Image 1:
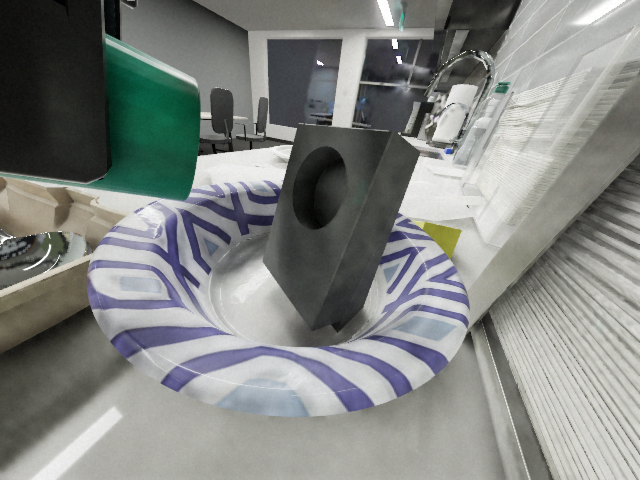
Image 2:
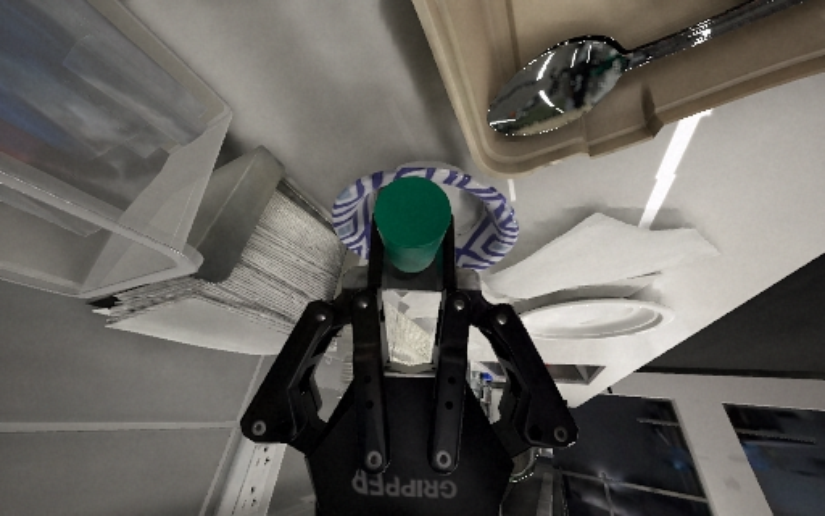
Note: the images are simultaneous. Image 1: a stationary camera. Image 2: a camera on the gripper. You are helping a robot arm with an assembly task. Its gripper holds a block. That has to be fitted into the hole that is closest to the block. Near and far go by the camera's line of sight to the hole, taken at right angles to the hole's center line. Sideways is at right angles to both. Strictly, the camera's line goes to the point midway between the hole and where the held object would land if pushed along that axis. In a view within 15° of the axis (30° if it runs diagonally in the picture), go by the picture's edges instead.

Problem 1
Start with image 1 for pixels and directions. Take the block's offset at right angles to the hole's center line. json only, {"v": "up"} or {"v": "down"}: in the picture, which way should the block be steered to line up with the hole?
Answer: {"v": "down"}
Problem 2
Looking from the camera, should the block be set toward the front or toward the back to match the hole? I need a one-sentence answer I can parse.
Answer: It should be set toward the front.
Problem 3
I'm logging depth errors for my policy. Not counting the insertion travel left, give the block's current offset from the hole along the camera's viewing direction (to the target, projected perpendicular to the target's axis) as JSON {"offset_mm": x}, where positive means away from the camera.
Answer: {"offset_mm": 3.7}
